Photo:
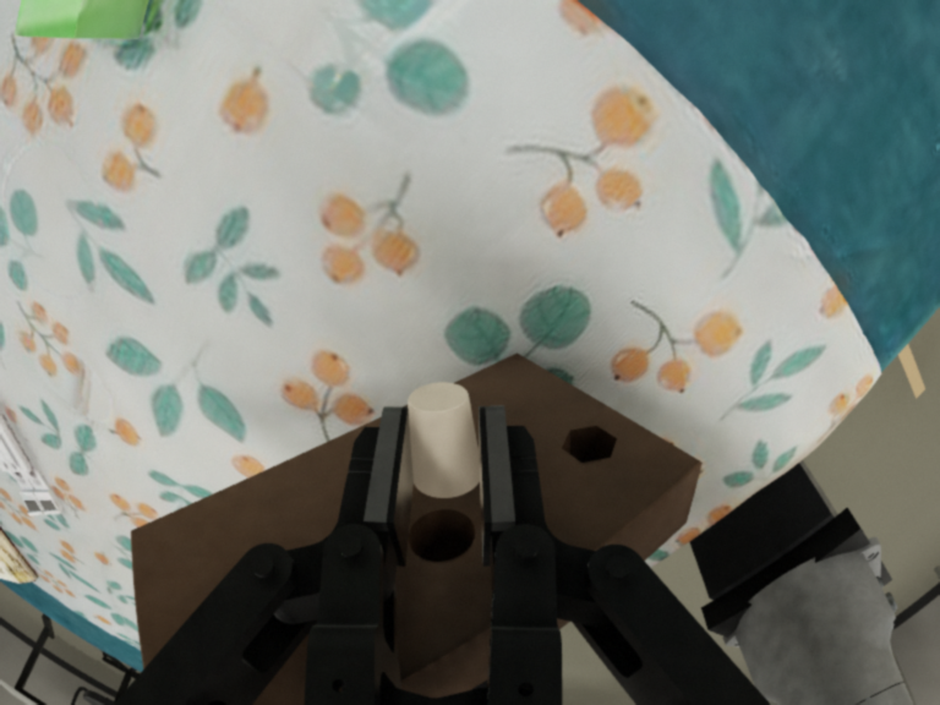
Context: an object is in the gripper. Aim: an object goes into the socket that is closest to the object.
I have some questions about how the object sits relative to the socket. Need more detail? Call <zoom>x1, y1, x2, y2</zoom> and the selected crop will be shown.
<zoom>290, 350, 570, 630</zoom>
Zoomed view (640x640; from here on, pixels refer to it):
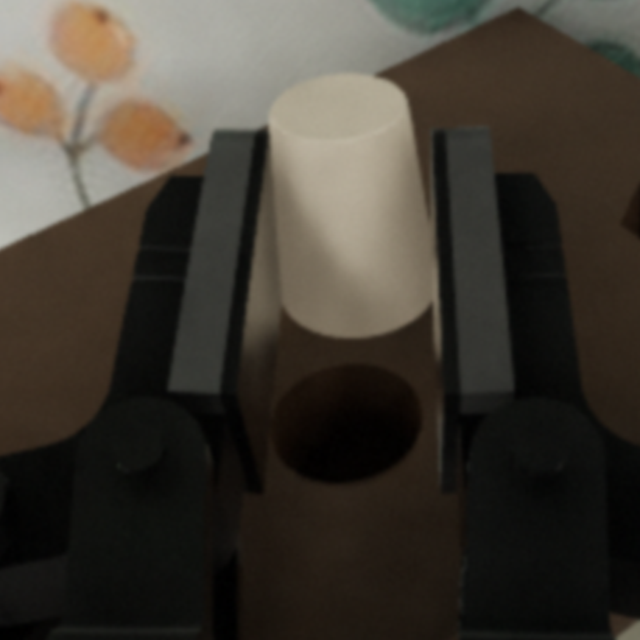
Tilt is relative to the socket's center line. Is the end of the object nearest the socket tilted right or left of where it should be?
left
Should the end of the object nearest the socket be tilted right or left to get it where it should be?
right
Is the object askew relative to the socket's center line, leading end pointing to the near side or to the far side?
Near side
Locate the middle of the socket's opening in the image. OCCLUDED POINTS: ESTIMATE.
(345, 421)
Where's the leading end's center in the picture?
(359, 286)
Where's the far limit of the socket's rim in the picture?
(332, 366)
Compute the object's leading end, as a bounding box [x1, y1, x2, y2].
[279, 238, 438, 340]
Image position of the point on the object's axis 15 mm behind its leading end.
(347, 190)
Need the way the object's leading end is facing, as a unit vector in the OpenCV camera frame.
[0.07, 0.90, 0.43]
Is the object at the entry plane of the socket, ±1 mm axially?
No
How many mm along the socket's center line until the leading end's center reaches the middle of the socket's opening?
27.0 mm
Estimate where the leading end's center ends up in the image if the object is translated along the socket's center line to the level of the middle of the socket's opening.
(388, 417)
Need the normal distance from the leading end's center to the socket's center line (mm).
6.2
